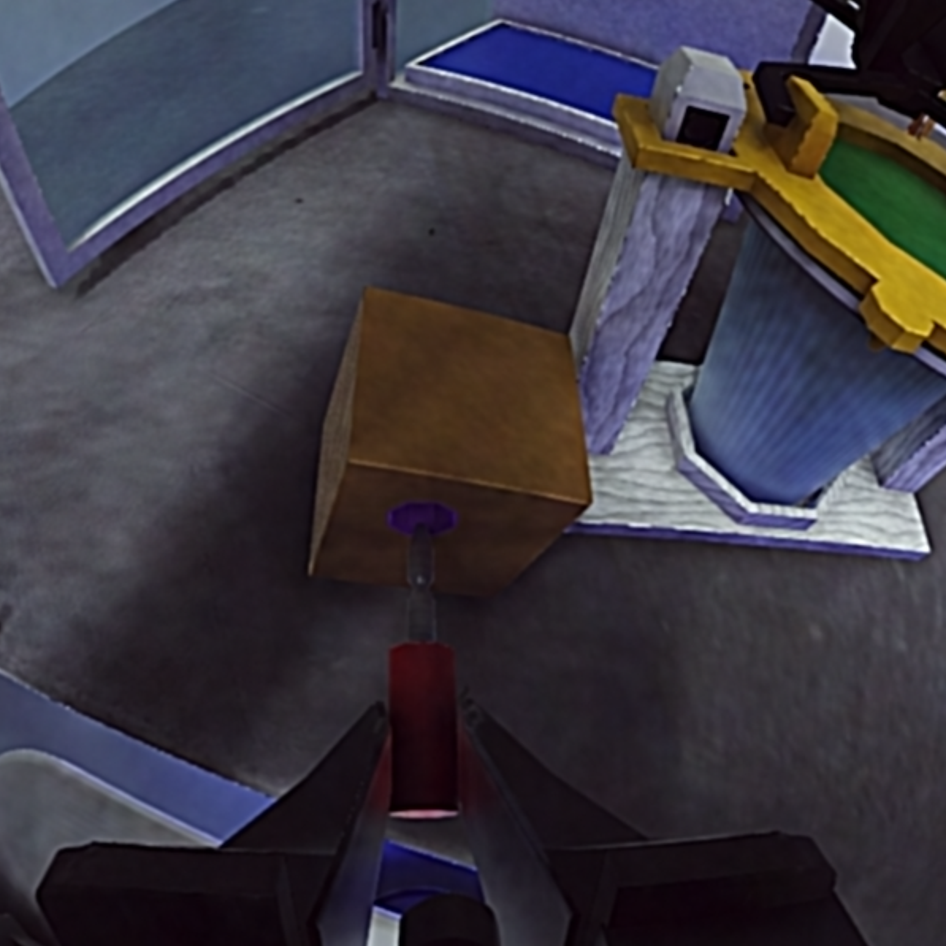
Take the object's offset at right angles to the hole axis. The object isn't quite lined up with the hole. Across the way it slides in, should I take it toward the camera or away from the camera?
away

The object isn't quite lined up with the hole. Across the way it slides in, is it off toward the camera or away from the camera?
toward

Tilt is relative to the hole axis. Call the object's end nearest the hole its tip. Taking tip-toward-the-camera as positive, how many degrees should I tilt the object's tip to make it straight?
3 degrees

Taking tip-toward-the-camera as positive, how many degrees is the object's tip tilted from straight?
-3 degrees
